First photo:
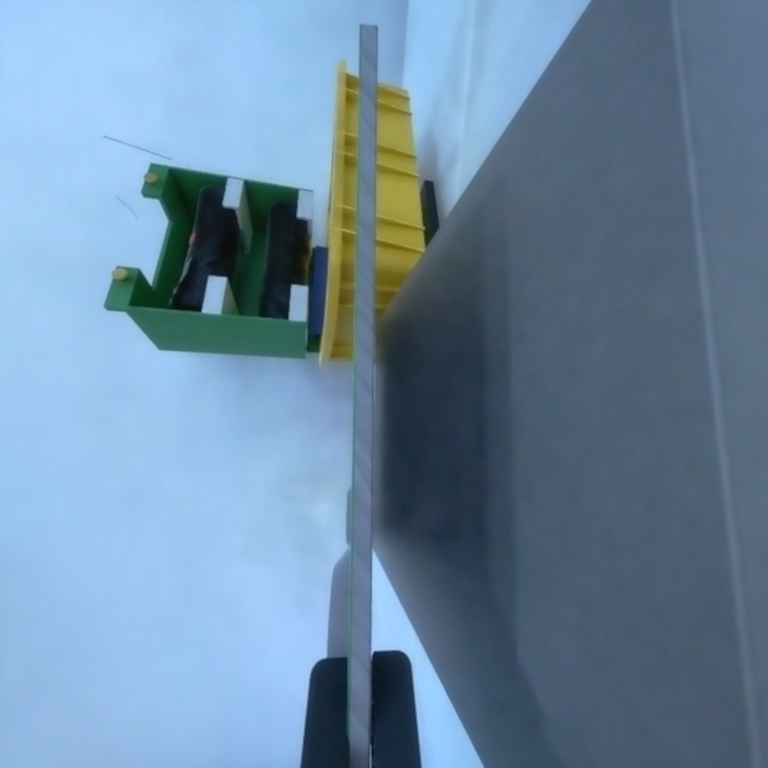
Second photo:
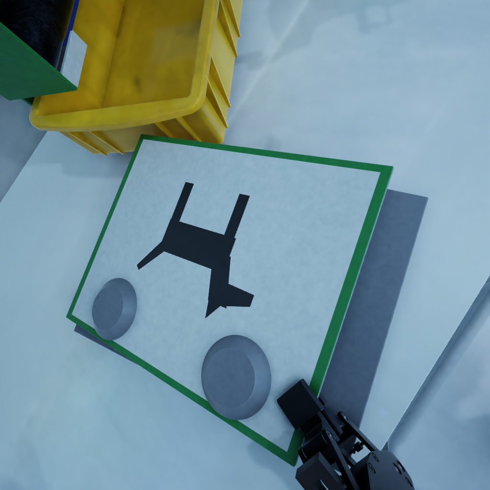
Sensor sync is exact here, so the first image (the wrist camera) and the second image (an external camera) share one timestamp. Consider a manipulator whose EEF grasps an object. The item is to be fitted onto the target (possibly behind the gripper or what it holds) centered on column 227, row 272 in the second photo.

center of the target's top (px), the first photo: (420, 434)
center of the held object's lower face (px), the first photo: (365, 426)
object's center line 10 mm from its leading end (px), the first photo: (346, 426)
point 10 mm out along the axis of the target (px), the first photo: (401, 433)
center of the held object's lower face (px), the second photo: (200, 257)
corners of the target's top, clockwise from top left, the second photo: (150, 139), (429, 196), (345, 477), (72, 331)
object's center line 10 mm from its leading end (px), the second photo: (192, 254)
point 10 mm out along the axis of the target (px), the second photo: (223, 270)
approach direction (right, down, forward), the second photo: [0.31, 0.22, 0.93]
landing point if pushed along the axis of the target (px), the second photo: (214, 263)
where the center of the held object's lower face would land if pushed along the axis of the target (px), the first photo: (412, 427)
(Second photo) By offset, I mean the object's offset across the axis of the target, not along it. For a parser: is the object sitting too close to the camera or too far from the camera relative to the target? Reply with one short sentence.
It is too far from the camera.
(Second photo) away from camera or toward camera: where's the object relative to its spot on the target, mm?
away from camera, 14 mm
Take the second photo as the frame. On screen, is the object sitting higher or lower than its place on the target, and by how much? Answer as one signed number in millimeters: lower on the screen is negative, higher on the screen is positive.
+3 mm
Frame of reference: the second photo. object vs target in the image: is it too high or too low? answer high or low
high
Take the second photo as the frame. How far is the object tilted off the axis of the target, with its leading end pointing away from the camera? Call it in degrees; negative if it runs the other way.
-9
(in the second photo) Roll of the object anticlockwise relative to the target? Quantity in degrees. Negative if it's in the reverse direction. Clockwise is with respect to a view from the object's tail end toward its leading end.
-1
